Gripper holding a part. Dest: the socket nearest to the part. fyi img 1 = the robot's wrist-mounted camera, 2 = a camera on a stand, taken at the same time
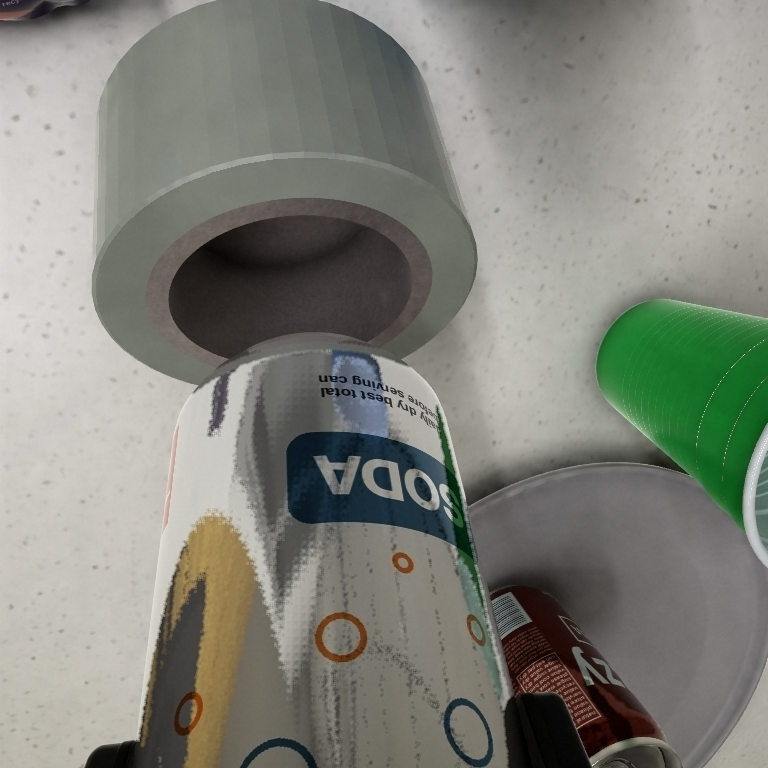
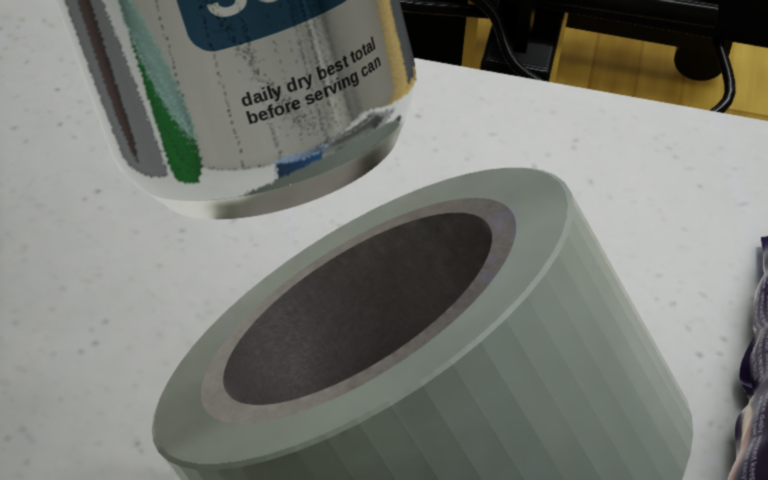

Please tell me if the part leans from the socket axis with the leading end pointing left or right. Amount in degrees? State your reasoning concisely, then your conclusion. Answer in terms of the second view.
Leading end at [279, 159]
30 mm back along its center line: [233, 8]
If it were straight, that would be at [191, 21]
The difference has a component of 41.6 px right
At about 5.67 px/mm, that's 41.6 / 5.67 = 7.3 mm
Its rear end leans asin(7.3 / 30) = 14° that way, so its leading end points left
Answer: 14° left
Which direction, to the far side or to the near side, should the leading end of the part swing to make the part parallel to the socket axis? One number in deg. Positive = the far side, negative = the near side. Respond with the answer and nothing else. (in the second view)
-9
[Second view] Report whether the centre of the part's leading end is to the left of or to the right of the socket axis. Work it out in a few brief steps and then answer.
Leading end at [279, 159], socket at [355, 303]
Gap along the axis ≈ 32.9 mm
Pushed straight in, it lands at [368, 300]
Its miss has a component of 13.2 px right
Scale that way ≈ 5.2 px/mm
Offset = 13.2 / 5.2 = 2.5 mm
Answer: Right
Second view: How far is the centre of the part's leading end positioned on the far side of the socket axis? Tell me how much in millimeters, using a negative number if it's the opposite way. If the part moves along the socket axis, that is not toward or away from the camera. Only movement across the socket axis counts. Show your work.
The second view: leading end at [279, 159], socket at [355, 303]
The first view: leading end at [311, 409], socket at [294, 300]
Let g be the gap along the axis, d the offset away from the second view's camera, and s the offset to the right in the second view
s ≈ 2.5 mm
In the second view it looks 29.8 mm out along the axis: 0.93 g + 0.36 d = 29.8
In the first view it looks 0.2 mm across the axis (right is positive): -0.74 d - 0.67 s = 0.2
Solving: g = 33.0 mm, d = -2.5 mm
Answer: -2.5
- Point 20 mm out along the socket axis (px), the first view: [304, 368]
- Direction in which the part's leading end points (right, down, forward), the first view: [-0.12, -0.69, 0.71]
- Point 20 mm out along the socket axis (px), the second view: [301, 220]
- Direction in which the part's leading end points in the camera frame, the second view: [0.24, 0.86, 0.45]
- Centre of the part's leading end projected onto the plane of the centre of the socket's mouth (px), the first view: [293, 291]
